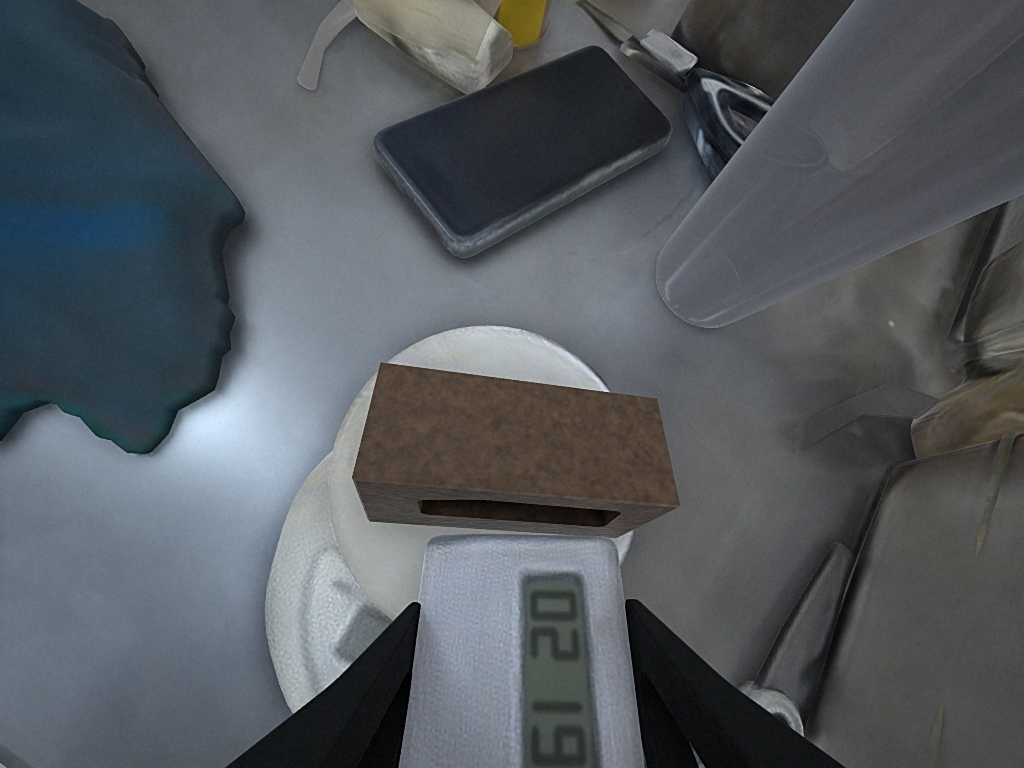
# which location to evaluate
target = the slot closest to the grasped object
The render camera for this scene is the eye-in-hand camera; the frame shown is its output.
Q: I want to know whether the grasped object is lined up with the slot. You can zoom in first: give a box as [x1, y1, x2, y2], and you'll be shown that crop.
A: [300, 388, 680, 768]
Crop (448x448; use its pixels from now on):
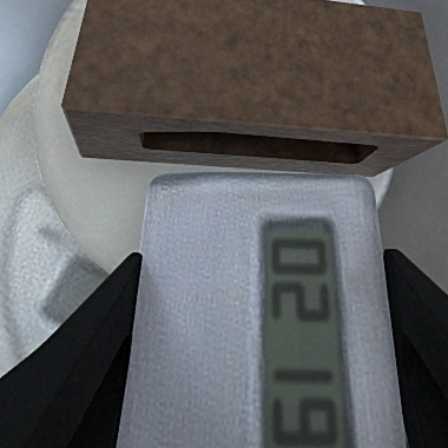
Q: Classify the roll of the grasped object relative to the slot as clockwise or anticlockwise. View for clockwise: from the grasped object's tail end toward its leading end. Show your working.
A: Across its leading end, its midline runs from (155, 176) to (368, 179)
Matched to the slot, that would run from (153, 171) to (361, 184)
So it's rolled about 12° anticlockwise
Final answer: Anticlockwise
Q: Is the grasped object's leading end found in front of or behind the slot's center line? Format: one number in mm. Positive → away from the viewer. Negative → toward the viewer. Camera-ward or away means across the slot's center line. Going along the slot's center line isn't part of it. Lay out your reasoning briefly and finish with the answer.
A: Leading end at (261, 178), slot at (259, 147)
Gap along the axis ≈ 4.5 mm
Pushed straight in, it lands at (261, 159)
Its miss has a component of 12.0 px away from the viewer
Scale that way ≈ 1.1 px/mm
Offset = 12.0 / 1.1 = 10.9 mm
Final answer: +10.9
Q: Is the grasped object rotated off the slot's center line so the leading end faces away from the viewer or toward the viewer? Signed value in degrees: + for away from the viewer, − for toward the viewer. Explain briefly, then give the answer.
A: If it were straight, the grasped object would be seen about 78° from end-on
It's seen about 78° from end-on
Its tail end leans 78 - 78 = 0°
Final answer: 0
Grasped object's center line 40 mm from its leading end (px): (261, 393)
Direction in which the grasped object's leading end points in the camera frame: [0.02, -0.83, 0.55]
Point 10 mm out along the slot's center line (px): (259, 193)
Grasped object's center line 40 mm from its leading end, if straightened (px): (260, 392)
